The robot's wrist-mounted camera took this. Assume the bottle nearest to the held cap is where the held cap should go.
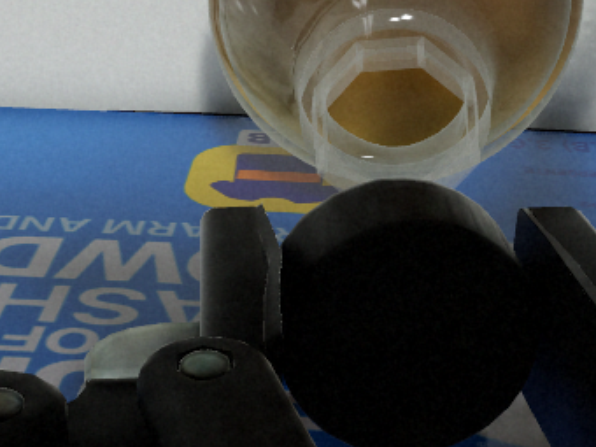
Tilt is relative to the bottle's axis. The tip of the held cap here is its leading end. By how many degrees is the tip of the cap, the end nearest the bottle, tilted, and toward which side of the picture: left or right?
10° to the left
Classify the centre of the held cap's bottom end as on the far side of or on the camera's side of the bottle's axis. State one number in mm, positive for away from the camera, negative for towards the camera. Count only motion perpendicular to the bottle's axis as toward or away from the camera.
+5.3
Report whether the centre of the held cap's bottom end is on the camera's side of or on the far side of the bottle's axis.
far side
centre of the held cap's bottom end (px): [391, 295]
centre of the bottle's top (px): [396, 138]
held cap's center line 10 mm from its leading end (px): [406, 333]
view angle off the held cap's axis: 27°
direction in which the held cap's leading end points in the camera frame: [-0.05, -0.36, 0.93]
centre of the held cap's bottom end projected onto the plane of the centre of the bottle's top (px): [390, 173]
